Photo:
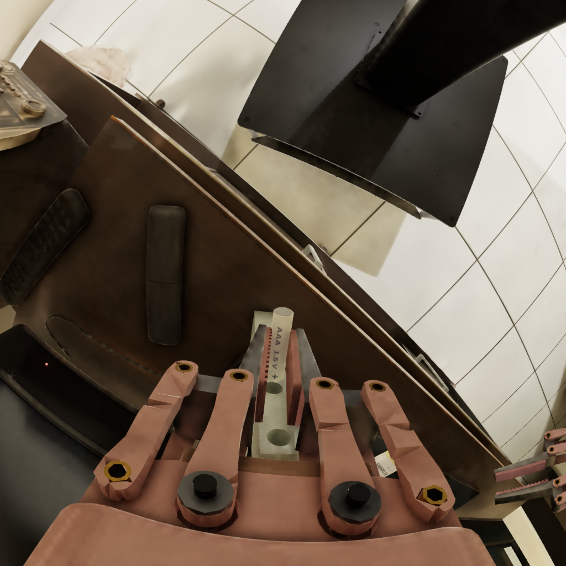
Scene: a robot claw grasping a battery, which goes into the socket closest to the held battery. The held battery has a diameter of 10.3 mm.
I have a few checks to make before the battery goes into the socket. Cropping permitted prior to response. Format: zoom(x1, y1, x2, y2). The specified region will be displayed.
zoom(210, 310, 310, 410)
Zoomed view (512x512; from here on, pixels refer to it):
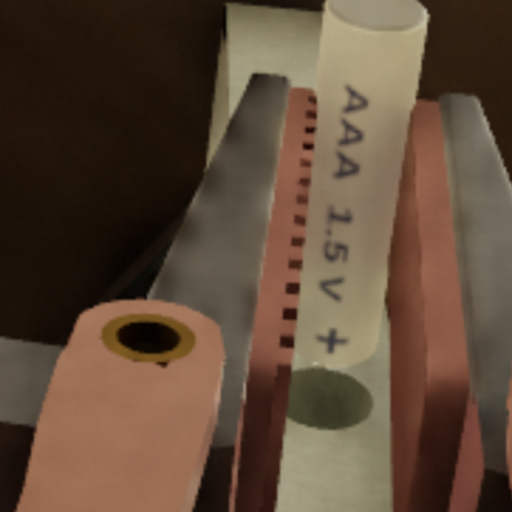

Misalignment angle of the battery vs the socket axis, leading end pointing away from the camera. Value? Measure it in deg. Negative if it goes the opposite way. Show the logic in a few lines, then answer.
If it were straight, the battery would be seen about 55° from end-on
It's seen about 51° from end-on
Its tail end leans 55 - 51 = 4° nearer to the camera, so its leading end points further from the camera
So: 4

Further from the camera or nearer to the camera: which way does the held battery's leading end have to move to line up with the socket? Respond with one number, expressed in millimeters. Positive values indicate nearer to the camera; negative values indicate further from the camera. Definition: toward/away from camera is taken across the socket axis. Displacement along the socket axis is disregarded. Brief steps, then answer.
Leading end at [330, 348], socket at [322, 398]
Gap along the axis ≈ 8.4 mm
Pushed straight in, it lands at [321, 405]
Its miss has a component of 7.6 px nearer to the camera
Scale that way ≈ 5.03 px/mm
Offset = 7.6 / 5.03 = 1.5 mm
So: -1.5

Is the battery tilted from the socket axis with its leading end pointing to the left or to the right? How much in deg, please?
1° right
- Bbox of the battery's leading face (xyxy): [286, 320, 375, 377]
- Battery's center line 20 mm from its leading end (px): [350, 205]
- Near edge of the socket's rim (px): [317, 428]
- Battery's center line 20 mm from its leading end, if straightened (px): [354, 199]
